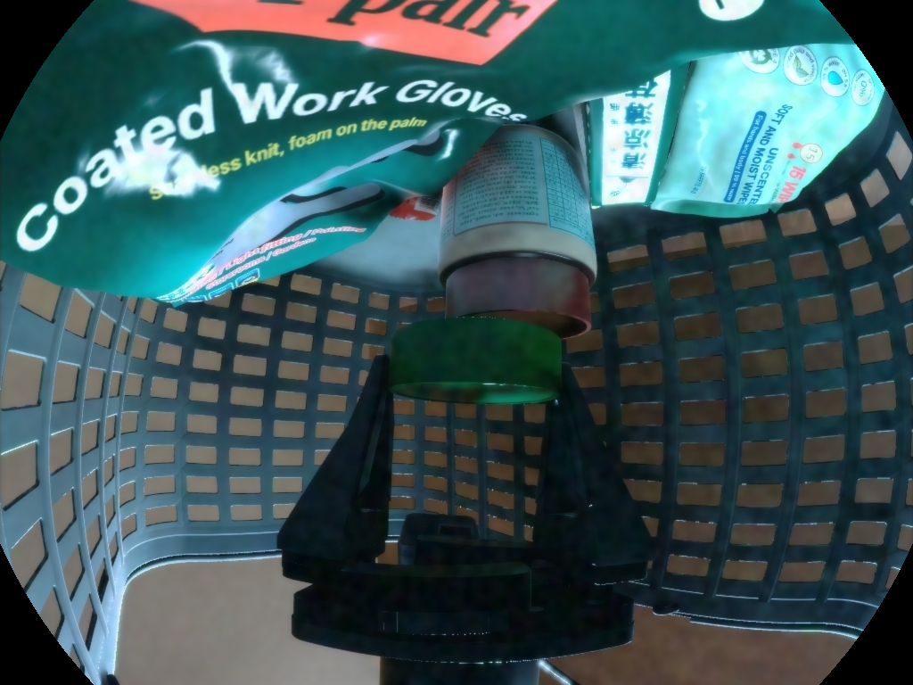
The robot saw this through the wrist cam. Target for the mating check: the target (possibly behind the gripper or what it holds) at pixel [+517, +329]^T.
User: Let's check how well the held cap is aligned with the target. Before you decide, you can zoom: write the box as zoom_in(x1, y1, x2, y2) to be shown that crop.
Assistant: zoom_in(280, 130, 690, 540)
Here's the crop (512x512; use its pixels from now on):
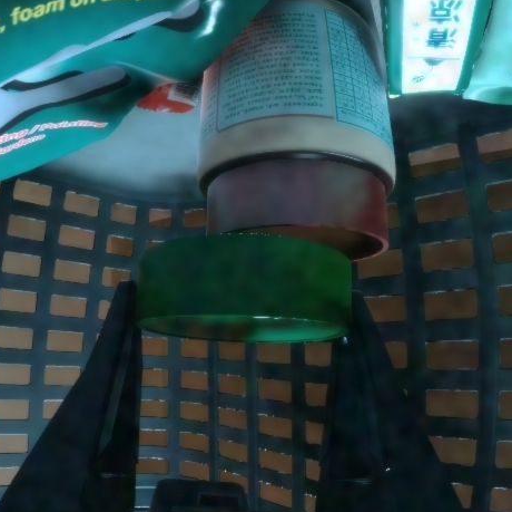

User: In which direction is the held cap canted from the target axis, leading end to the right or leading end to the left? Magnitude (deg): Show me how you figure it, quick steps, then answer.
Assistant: Leading end at [244, 268]
20 mm back along its center line: [242, 331]
If it were straight, that would be at [242, 331]
The difference has a component of 0.3 px to the right
At about 3.21 px/mm, that's 0.3 / 3.21 = 0.1 mm
Its tail end leans asin(0.1 / 20) = 0° that way
Answer: 0°

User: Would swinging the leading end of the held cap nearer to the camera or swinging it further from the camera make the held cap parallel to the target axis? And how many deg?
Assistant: Nearer, 5°

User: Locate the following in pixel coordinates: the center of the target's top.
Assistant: [297, 249]

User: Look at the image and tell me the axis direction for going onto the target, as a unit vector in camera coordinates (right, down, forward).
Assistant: [0.04, -0.98, 0.18]

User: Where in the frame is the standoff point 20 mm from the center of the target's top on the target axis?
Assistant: [296, 311]

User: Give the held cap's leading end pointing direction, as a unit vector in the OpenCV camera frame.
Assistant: [0.04, -0.96, 0.27]

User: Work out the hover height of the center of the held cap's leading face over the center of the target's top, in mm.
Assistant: 6.7 mm

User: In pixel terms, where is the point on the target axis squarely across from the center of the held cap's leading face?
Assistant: [297, 269]

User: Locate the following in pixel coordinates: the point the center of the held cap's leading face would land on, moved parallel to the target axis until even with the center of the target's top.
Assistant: [245, 247]

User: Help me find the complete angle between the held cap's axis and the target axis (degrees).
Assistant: 5°
